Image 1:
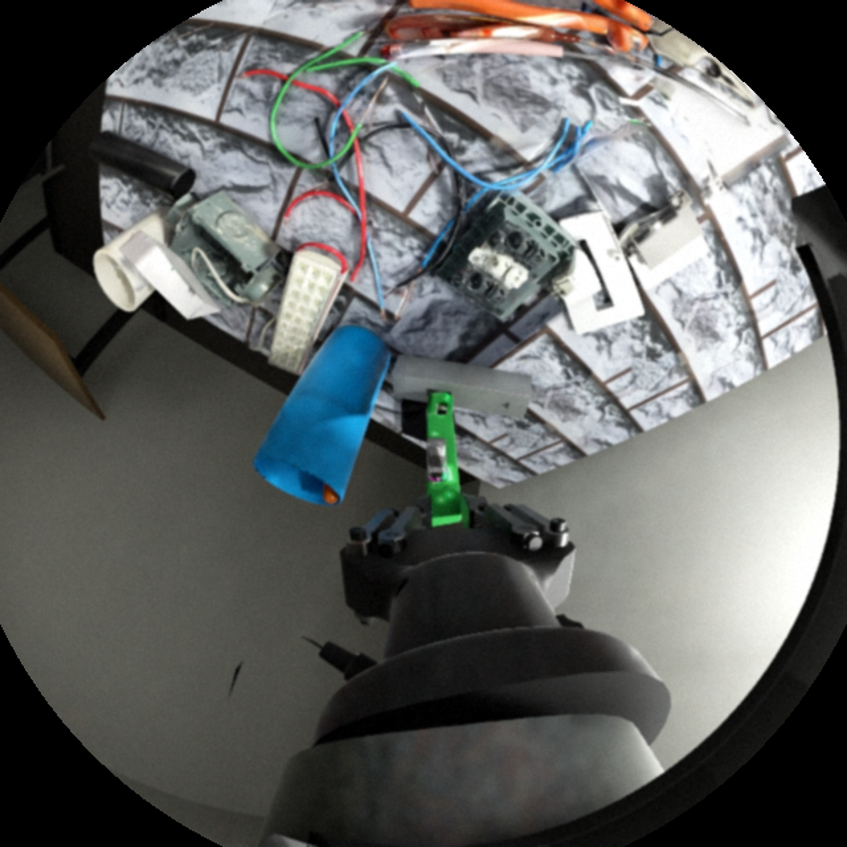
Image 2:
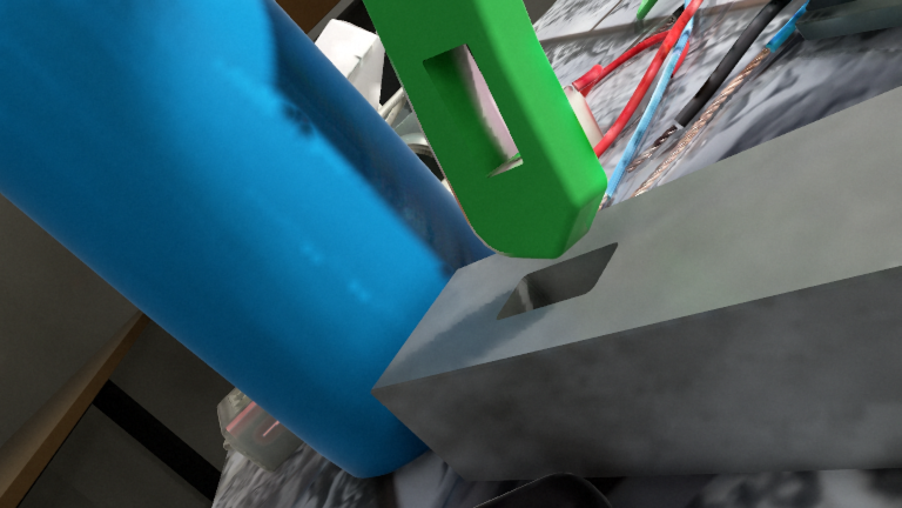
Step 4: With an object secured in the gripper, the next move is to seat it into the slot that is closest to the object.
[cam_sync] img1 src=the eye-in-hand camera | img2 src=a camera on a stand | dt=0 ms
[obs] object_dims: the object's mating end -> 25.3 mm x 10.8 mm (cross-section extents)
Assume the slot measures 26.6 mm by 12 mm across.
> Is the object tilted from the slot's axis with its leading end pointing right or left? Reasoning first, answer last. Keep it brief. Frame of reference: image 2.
Leading end at [554, 249]
30 mm back along its center line: [481, 86]
If it were straight, that would be at [432, 121]
The difference has a component of 58.7 px right
At about 6.24 px/mm, that's 58.7 / 6.24 = 9.4 mm
Its tail end leans asin(9.4 / 30) = 18° that way, so its leading end points left
Final answer: left
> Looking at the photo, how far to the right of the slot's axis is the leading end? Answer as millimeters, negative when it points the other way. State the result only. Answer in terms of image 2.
4.0
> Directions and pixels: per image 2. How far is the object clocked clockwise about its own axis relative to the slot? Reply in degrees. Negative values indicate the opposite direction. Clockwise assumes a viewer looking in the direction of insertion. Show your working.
Across its leading end, its midline runs from [528, 253] to [581, 245]
Matched to the slot, that would run from [528, 252] to [581, 245]
So it's rolled about 2° counterclockwise
Final answer: -2
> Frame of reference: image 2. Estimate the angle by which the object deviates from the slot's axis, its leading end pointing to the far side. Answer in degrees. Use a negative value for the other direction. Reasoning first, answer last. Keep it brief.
If it were straight, the object would be seen about 71° from end-on
It's seen about 73° from end-on
Its tail end leans 73 - 71 = 2° to the far side, so its leading end points to the near side
Final answer: -2
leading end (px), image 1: [440, 395]
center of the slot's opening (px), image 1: [438, 393]
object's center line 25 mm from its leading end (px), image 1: [440, 410]
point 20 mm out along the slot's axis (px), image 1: [434, 408]
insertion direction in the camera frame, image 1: [0.22, -0.80, 0.56]
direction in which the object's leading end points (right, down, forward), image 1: [0.03, -0.64, 0.77]
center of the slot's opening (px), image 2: [554, 283]
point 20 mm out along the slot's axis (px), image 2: [475, 201]
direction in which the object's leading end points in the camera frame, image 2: [0.42, 0.87, 0.24]
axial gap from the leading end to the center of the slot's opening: 4.5 mm
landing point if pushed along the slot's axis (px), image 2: [571, 267]
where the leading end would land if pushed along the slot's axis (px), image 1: [440, 392]
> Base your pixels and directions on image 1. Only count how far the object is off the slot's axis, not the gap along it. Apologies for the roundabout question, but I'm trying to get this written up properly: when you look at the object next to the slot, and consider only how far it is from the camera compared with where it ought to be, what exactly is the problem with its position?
It's too close to the camera
